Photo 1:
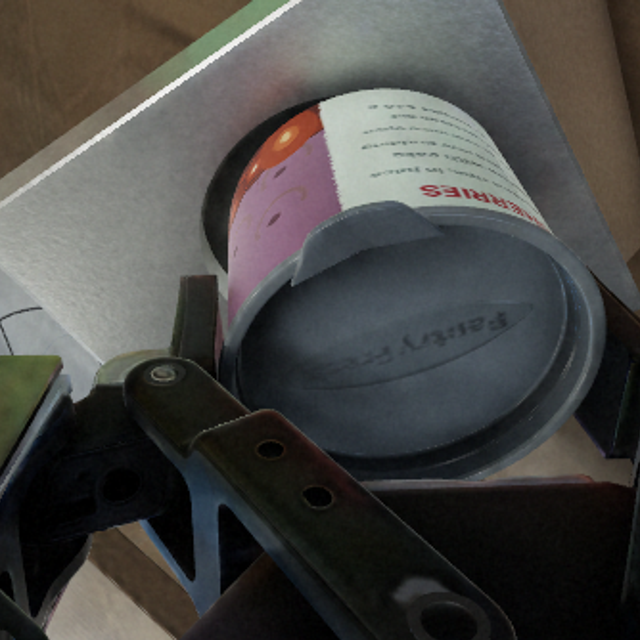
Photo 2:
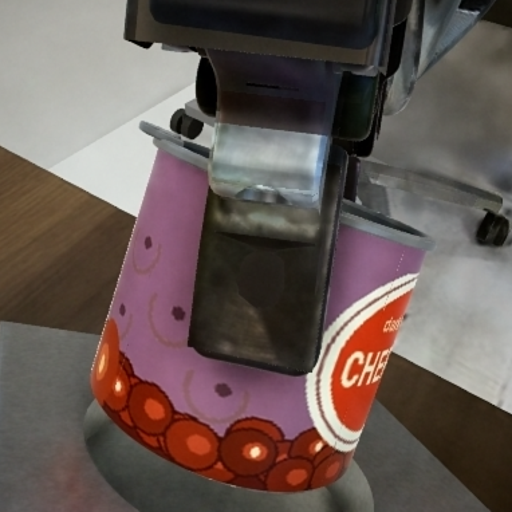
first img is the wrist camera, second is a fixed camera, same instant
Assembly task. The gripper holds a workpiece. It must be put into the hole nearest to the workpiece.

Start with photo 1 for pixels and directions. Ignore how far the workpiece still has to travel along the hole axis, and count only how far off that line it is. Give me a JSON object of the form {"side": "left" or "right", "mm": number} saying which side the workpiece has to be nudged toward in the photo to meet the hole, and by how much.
{"side": "left", "mm": 6.5}

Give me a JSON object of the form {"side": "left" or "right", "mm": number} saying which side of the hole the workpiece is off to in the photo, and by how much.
{"side": "right", "mm": 6.5}

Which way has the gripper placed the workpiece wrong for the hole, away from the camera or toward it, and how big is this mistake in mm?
Toward the camera, 4.5 mm.

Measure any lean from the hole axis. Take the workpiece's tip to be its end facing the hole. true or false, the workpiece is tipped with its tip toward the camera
true
